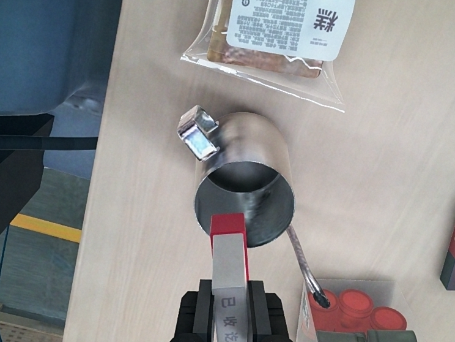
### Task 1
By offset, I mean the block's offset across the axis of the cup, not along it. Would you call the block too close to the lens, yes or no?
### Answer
No
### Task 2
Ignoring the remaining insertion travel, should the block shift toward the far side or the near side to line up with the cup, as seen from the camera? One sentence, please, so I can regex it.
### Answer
It should shift toward the near side.
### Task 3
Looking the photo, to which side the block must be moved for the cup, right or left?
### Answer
Right
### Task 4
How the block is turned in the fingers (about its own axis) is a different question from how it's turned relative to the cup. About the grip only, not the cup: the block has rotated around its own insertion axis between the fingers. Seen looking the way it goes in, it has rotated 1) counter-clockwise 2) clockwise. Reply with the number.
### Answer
1
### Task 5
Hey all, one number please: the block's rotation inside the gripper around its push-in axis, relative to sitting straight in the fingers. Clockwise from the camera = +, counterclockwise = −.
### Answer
-5.6°
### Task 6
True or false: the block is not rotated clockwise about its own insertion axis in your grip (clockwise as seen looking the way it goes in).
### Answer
True
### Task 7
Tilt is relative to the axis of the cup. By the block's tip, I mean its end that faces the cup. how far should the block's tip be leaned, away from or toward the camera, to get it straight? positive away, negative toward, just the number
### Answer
-7.3°
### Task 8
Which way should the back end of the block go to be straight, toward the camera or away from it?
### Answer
Away from the camera, by 7.3°.
